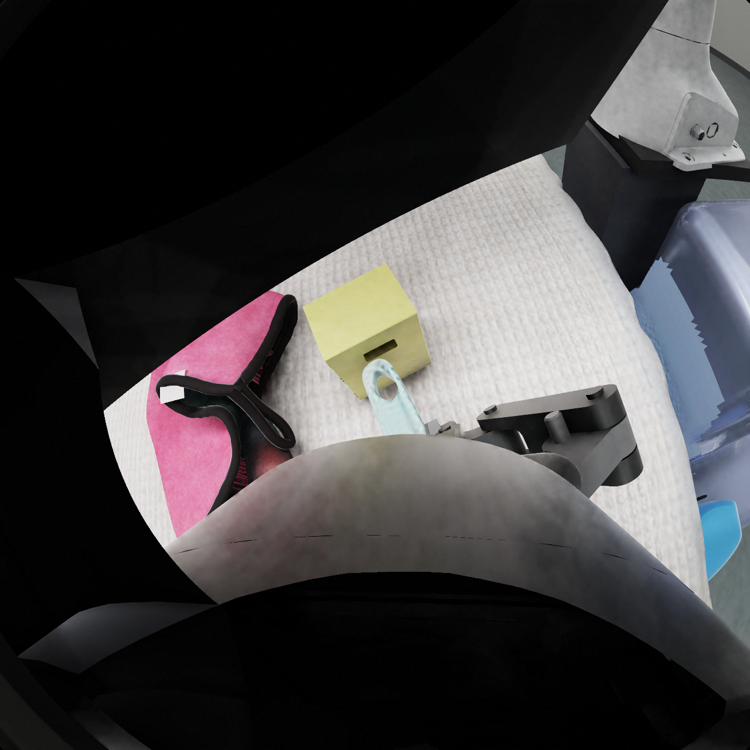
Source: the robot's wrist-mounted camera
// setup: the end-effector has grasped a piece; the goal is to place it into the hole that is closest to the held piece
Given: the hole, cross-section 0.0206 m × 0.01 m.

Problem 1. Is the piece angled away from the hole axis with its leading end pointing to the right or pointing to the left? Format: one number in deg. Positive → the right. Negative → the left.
1
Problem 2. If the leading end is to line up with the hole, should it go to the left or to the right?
Right
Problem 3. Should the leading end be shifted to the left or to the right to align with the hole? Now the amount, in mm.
Right, 6.4 mm
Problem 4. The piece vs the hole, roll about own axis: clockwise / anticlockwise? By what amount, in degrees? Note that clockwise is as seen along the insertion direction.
Anticlockwise, 3 degrees
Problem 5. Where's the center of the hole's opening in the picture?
(380, 350)
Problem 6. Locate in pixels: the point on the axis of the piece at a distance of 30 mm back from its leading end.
(395, 408)
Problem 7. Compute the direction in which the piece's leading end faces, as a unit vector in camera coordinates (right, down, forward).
[-0.37, -0.81, 0.46]
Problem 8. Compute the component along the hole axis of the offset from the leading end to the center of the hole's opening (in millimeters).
6.3 mm
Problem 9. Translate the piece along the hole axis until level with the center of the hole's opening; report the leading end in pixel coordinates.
(369, 354)
